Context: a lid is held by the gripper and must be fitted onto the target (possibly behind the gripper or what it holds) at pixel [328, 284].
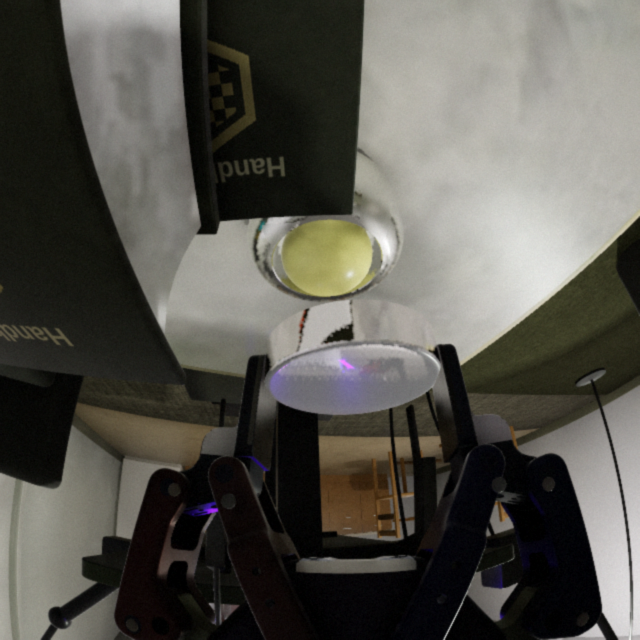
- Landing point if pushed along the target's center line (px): [344, 286]
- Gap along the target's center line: 32.2 mm
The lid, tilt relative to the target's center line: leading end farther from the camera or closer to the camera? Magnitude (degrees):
0 degrees
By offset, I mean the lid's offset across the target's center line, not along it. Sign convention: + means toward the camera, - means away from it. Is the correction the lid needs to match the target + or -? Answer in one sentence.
The correction is +.
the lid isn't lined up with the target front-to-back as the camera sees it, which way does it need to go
forward, toward the camera
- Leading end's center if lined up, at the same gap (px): [333, 349]
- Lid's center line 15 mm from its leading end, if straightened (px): [354, 388]
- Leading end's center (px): [351, 351]
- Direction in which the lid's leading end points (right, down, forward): [-0.03, -0.82, 0.57]
